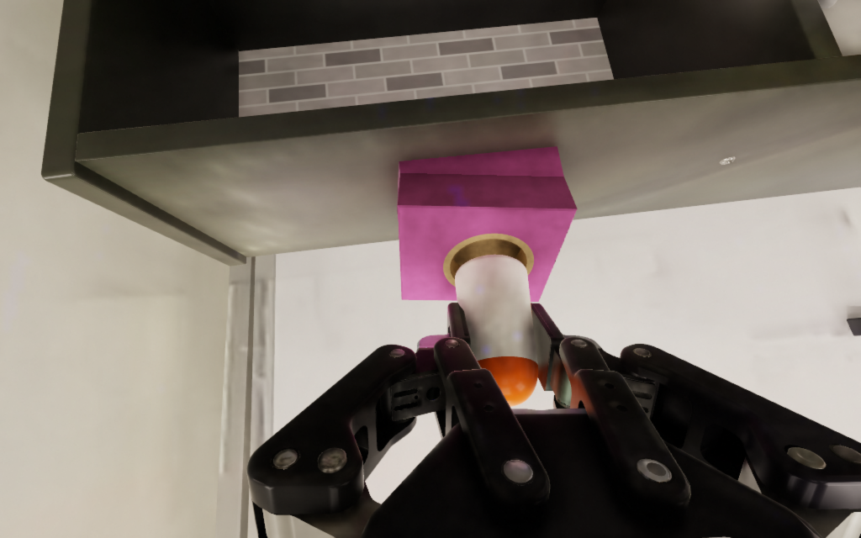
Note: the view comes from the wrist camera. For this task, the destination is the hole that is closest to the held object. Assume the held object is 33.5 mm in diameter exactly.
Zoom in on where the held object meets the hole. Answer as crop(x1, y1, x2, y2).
crop(400, 220, 630, 450)
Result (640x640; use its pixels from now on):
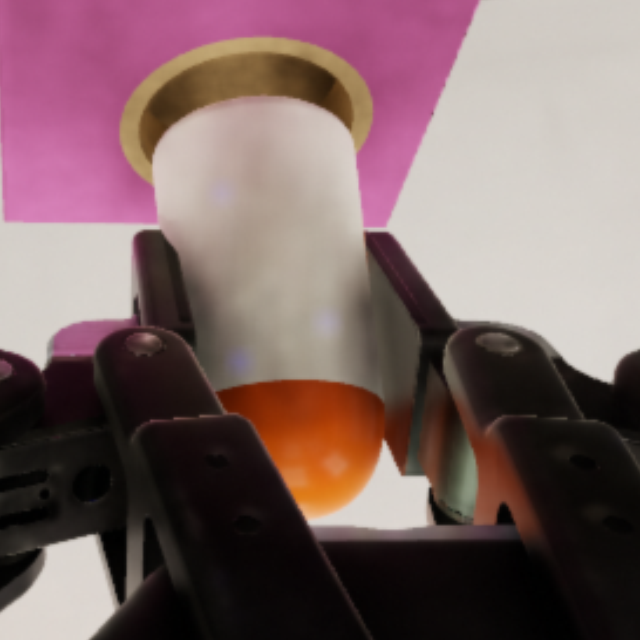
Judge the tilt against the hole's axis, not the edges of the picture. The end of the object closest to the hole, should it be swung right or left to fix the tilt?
It should be swung left.
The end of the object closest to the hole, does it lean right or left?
It leans right.
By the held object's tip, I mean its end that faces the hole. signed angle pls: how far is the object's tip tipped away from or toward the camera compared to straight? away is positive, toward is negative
-7.7°
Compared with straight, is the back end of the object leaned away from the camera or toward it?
Away from the camera
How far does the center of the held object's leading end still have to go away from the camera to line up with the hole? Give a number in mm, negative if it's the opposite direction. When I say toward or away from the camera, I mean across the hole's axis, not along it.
-0.3
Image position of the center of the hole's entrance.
(245, 128)
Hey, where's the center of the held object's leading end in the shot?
(250, 146)
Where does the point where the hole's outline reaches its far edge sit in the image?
(254, 193)
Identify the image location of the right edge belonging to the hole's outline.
(353, 113)
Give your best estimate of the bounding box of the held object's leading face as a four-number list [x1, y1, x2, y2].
[155, 89, 348, 194]
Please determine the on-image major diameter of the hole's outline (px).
215 px
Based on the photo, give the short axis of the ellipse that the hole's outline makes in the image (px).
140 px
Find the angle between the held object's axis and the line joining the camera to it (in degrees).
57.5 degrees
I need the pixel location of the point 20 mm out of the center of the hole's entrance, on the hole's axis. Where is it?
(258, 222)
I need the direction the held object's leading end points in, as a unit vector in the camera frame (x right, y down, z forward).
[-0.01, -0.83, 0.55]
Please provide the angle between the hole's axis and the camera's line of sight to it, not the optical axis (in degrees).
48.8 degrees
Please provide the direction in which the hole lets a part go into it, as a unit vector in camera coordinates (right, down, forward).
[-0.01, -0.75, 0.66]
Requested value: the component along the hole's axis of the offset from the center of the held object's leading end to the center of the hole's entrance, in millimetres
3.8 mm
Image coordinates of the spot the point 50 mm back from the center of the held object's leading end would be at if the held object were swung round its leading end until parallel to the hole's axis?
(290, 420)
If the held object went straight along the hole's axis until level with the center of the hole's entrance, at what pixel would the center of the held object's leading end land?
(248, 129)
